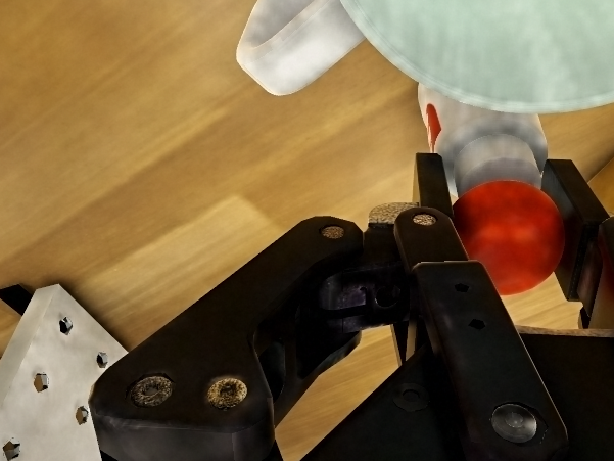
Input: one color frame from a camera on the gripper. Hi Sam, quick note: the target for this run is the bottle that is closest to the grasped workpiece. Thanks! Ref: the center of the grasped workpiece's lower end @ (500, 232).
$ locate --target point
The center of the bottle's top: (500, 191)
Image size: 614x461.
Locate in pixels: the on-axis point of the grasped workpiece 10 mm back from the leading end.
(507, 254)

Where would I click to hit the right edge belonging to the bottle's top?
(542, 179)

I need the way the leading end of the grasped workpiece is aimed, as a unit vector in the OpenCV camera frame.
[0.01, -0.45, 0.89]

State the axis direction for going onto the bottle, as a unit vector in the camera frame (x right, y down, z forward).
[-0.05, -0.67, 0.74]

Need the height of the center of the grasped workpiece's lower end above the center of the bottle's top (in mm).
11.8 mm

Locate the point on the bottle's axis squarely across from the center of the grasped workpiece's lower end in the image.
(508, 222)

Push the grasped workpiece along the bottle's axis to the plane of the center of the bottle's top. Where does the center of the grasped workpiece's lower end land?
(492, 201)

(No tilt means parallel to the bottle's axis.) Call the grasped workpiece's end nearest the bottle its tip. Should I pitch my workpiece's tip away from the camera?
No.

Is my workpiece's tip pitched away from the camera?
Yes.

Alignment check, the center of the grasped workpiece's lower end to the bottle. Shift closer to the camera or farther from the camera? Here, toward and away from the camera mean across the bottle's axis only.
closer

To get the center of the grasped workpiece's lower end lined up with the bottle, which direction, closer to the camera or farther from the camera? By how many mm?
closer, 2.9 mm

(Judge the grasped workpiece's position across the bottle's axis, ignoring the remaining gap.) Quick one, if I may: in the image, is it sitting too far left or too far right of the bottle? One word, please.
left

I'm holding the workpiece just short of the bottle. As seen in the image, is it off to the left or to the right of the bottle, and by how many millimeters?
To the left, 2.6 mm
